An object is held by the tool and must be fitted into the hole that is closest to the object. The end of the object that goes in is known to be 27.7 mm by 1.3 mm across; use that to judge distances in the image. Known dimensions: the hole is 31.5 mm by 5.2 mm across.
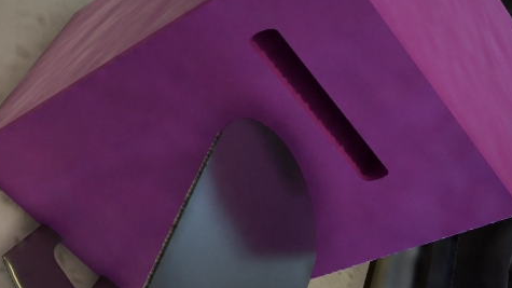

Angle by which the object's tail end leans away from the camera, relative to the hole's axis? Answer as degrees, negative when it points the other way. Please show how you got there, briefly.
Leading end at (288, 152)
20 mm back along its center line: (250, 251)
If it were straight, that would be at (256, 251)
The difference has a component of 2.4 px farther from the camera
At about 4.78 px/mm, that's 2.4 / 4.78 = 0.5 mm
Its tail end leans asin(0.5 / 20) = 1° that way, so its leading end points closer to the camera
So: +1

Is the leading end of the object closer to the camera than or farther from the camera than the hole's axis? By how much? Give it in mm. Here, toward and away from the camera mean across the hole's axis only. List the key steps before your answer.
Leading end at (288, 152), hole at (321, 109)
Gap along the axis ≈ 4.8 mm
Pushed straight in, it lands at (294, 132)
Its miss has a component of 29.8 px farther from the camera
Scale that way ≈ 4.93 px/mm
Offset = 29.8 / 4.93 = 6.0 mm
So: 6.0 mm farther

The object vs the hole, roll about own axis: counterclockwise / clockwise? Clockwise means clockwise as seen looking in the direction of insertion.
clockwise

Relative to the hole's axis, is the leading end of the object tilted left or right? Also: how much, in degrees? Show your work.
Leading end at (288, 152)
20 mm back along its center line: (250, 251)
If it were straight, that would be at (256, 251)
The difference has a component of 5.6 px left
At about 7.53 px/mm, that's 5.6 / 7.53 = 0.7 mm
Its tail end leans asin(0.7 / 20) = 2° that way, so its leading end points right
So: 2 degrees right

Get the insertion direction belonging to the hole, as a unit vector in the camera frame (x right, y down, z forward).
[0.24, -0.63, 0.74]

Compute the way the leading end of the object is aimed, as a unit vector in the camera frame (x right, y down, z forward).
[0.28, -0.64, 0.72]
